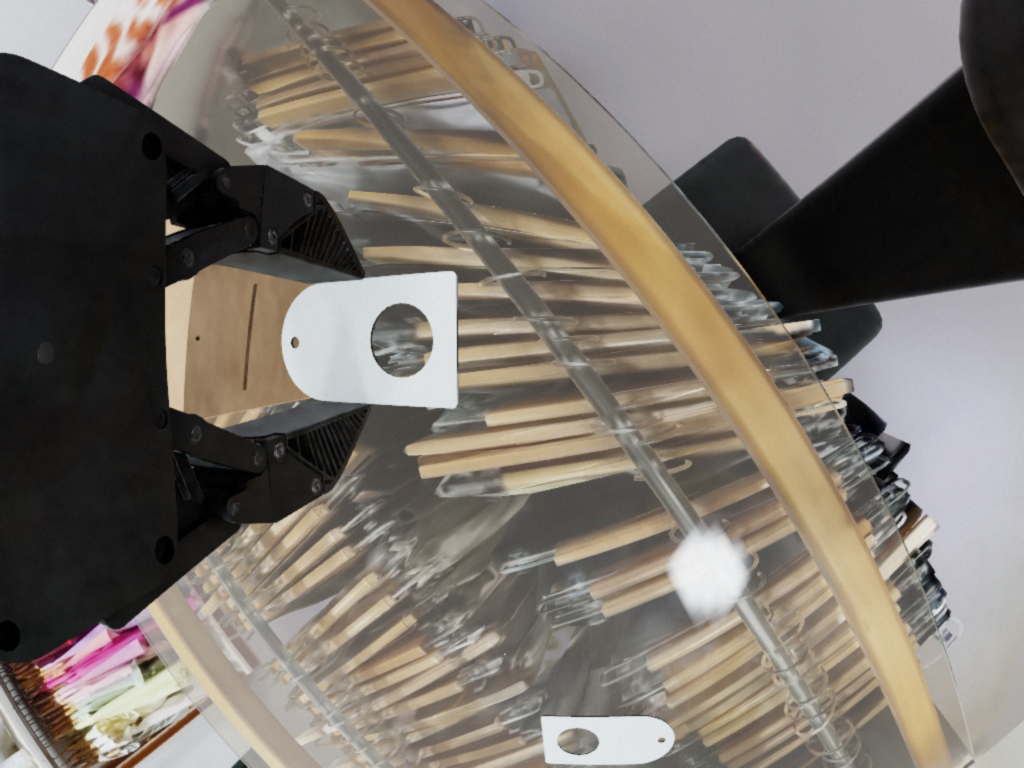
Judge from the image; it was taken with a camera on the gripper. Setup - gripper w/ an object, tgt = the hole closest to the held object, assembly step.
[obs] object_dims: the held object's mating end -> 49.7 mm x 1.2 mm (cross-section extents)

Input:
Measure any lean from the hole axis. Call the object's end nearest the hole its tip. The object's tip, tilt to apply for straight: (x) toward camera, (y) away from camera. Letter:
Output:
x

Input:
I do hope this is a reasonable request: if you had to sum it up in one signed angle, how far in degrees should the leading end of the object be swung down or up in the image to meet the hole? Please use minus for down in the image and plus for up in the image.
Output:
+8°

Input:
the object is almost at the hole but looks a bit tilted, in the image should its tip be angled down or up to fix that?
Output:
its tip should be angled up.

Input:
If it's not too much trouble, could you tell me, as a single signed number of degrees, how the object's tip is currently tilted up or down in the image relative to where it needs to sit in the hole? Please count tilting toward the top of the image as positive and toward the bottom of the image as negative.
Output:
-8°
